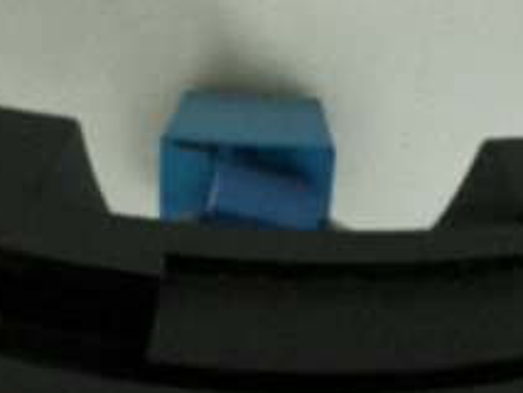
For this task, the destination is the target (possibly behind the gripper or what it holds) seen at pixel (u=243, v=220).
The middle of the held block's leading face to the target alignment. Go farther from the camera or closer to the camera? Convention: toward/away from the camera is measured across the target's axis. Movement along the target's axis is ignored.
Farther

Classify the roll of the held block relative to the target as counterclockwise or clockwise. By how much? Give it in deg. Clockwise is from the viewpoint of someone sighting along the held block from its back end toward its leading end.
Clockwise, 12 degrees

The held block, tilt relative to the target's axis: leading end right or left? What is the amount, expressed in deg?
0 degrees

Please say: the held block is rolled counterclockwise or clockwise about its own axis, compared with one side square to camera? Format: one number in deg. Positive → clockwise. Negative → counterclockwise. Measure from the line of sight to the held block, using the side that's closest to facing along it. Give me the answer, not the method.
13

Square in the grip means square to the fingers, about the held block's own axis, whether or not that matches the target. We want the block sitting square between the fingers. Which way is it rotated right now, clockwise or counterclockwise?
Right now it's rotated clockwise, by 12°.

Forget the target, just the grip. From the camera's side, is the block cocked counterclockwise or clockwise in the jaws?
clockwise

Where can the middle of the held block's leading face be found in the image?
(258, 215)

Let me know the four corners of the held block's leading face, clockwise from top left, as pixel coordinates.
(221, 160), (321, 183), (292, 264), (197, 242)

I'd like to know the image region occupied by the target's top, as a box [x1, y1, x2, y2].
[158, 137, 337, 290]

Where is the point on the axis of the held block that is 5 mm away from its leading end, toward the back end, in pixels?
(257, 223)

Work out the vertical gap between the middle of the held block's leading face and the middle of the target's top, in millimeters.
0.4 mm

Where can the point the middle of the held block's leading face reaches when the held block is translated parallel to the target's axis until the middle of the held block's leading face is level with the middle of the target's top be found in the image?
(258, 214)
